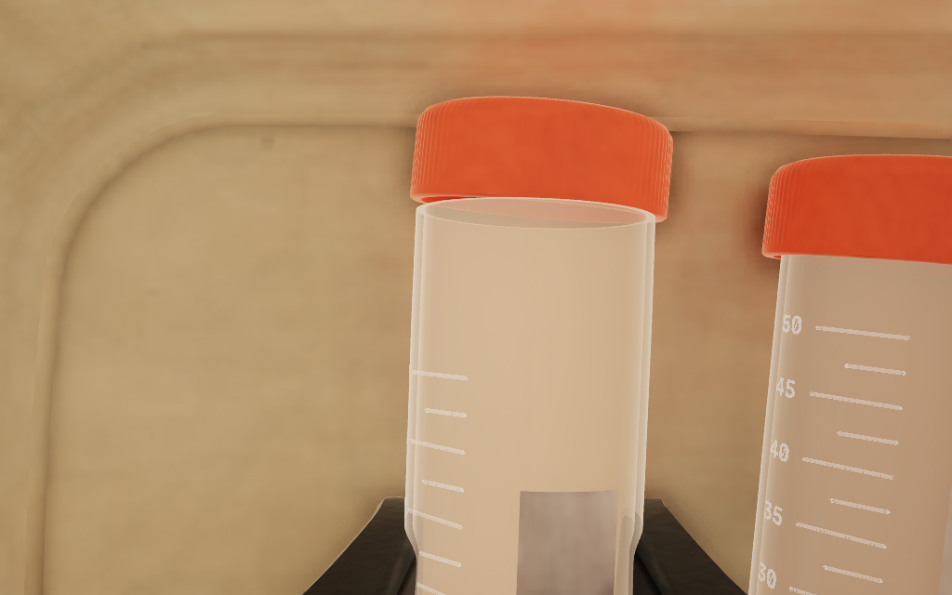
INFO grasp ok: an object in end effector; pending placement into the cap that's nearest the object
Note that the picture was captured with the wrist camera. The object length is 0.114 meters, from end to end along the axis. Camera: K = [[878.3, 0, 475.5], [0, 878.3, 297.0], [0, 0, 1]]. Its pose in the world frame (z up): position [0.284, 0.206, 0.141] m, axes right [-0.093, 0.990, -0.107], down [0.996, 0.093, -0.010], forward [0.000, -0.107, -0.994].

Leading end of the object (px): (534, 215)
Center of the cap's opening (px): (536, 210)
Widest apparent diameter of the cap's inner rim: 236 px
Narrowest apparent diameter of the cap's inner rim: 17 px
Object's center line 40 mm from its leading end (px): (522, 535)
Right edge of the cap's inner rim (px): (655, 220)
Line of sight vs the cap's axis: 86 deg
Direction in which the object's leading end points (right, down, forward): [0.04, -1.00, 0.03]
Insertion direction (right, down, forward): [0.09, -1.00, -0.03]
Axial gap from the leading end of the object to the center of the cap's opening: 1.3 mm
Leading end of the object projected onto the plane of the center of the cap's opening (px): (535, 204)
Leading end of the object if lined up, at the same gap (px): (536, 220)
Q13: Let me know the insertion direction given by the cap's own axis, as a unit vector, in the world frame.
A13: [-1.00, 0.00, 0.03]
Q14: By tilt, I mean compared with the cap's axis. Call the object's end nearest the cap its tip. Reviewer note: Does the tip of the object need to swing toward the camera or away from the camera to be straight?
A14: The tip needs to swing 4° toward the camera.
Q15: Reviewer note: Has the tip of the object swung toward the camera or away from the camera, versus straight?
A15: The tip has swung 4° away from the camera.
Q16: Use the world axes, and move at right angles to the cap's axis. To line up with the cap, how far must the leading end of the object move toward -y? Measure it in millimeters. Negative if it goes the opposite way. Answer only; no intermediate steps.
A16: 0.3
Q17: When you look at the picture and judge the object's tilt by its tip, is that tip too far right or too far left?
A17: The tip is too far left.
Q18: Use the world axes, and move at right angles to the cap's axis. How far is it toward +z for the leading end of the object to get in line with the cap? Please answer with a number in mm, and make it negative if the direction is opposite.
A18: -10.1
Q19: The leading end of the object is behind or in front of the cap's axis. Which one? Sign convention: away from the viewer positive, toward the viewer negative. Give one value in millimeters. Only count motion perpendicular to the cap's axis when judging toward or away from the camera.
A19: -10.1
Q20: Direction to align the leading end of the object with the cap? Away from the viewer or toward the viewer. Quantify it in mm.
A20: Away, 10.1 mm
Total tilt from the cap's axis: 5 deg
